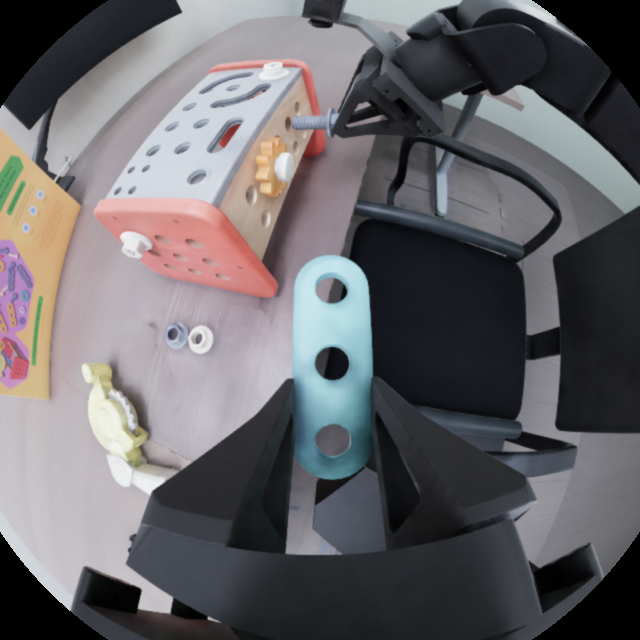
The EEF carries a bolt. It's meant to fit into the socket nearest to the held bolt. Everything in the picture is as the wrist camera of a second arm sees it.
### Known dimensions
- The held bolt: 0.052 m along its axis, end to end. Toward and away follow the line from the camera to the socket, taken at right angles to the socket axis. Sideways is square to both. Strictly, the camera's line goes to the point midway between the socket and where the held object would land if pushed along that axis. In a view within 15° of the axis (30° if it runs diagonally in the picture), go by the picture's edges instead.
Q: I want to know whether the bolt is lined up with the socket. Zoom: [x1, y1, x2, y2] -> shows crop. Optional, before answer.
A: [270, 80, 370, 180]
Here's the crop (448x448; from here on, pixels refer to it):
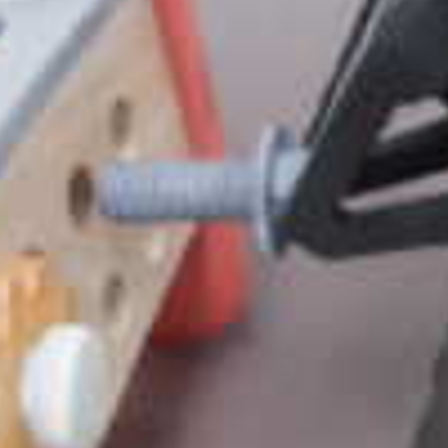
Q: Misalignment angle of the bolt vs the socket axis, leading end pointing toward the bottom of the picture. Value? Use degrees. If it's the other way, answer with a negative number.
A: -2
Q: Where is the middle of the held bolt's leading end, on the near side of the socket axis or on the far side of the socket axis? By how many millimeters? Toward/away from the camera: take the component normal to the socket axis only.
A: Unclear from this view: probably between 3.0 mm to the near side and 9.0 mm to the far side. A closer look or another angle would help.
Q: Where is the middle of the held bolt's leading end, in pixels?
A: (106, 191)
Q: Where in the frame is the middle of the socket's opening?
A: (82, 199)
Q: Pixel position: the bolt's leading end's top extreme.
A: (105, 162)
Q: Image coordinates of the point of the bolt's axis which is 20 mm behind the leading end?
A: (189, 189)
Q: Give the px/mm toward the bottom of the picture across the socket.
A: 4.0
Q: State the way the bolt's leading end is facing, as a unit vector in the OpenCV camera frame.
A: [-0.97, -0.17, 0.18]
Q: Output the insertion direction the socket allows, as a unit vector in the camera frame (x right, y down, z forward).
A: [-0.96, -0.17, 0.23]
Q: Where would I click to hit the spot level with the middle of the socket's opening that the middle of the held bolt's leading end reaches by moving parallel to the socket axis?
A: (87, 192)
